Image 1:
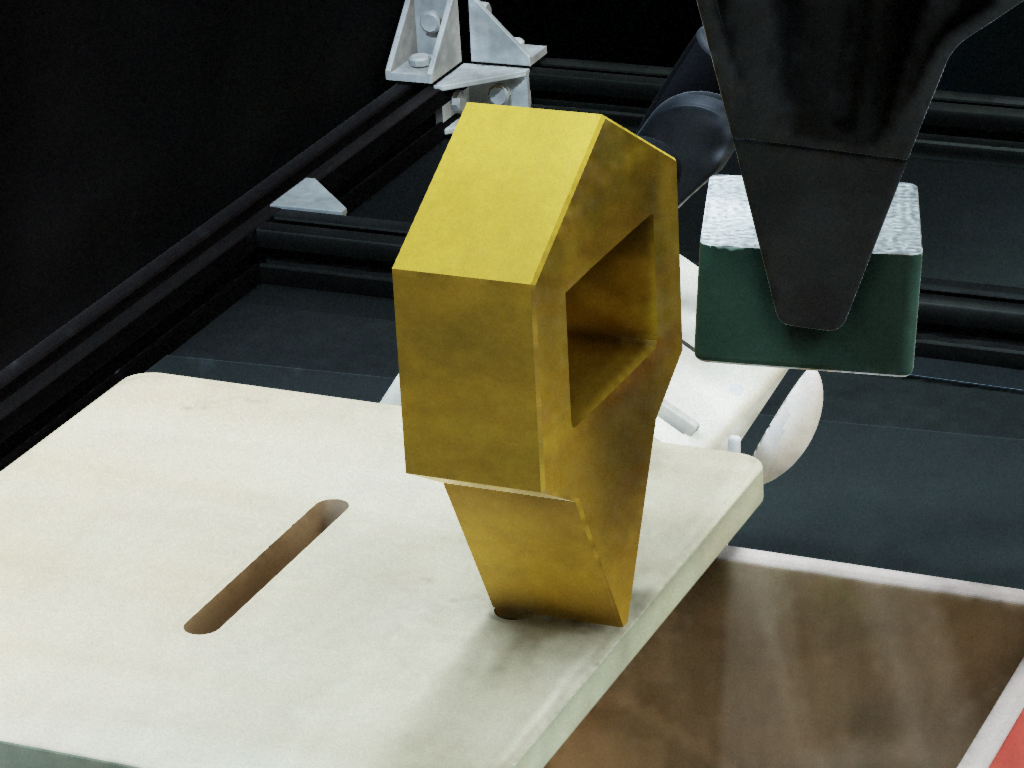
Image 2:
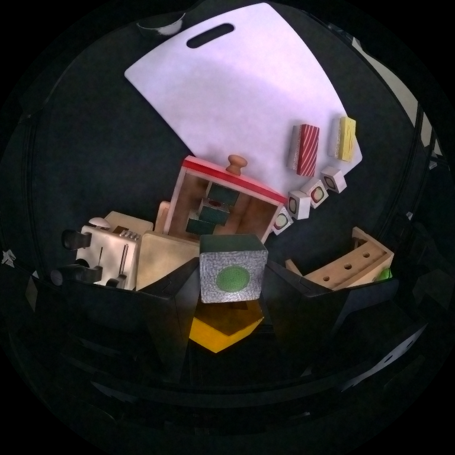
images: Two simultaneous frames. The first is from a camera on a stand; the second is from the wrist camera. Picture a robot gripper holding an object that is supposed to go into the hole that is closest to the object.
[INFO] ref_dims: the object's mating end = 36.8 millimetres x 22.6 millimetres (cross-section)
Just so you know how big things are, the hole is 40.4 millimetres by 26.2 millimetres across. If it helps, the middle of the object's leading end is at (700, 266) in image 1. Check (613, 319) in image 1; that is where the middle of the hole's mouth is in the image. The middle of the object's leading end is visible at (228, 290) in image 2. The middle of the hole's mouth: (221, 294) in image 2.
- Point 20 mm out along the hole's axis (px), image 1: (719, 332)
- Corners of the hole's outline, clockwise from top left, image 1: (565, 290), (653, 211), (657, 346), (571, 432)
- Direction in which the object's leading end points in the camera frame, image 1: [-1.00, -0.06, 0.08]
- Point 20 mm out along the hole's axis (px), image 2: (231, 276)
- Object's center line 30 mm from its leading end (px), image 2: (230, 252)
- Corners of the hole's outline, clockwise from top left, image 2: (195, 278), (241, 287), (248, 310), (196, 303)
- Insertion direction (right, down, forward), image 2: [-0.36, 0.86, 0.36]
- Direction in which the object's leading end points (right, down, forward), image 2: [-0.03, 0.93, 0.37]
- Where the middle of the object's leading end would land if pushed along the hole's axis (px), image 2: (220, 305)
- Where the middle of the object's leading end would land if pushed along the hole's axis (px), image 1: (615, 257)

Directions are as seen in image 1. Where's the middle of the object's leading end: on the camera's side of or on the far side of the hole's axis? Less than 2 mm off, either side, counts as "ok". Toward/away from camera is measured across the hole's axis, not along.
Camera's side

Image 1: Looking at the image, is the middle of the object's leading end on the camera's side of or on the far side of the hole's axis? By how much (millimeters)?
Camera's side, 2.4 mm

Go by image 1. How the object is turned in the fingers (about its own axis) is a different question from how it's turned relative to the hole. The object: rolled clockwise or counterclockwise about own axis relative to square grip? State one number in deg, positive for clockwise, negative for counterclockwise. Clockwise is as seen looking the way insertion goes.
-6

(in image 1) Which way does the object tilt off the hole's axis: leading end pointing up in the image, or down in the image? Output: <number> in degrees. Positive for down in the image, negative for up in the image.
3

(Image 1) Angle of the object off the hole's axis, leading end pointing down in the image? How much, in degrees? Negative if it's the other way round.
3

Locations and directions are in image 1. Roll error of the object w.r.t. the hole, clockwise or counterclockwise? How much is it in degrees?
Clockwise, 2°

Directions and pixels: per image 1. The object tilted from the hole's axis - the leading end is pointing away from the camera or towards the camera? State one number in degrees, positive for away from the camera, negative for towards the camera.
-19

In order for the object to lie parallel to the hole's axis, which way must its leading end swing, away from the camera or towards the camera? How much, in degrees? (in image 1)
Away, 19°

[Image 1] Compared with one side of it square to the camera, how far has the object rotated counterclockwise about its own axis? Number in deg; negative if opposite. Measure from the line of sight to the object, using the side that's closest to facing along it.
20
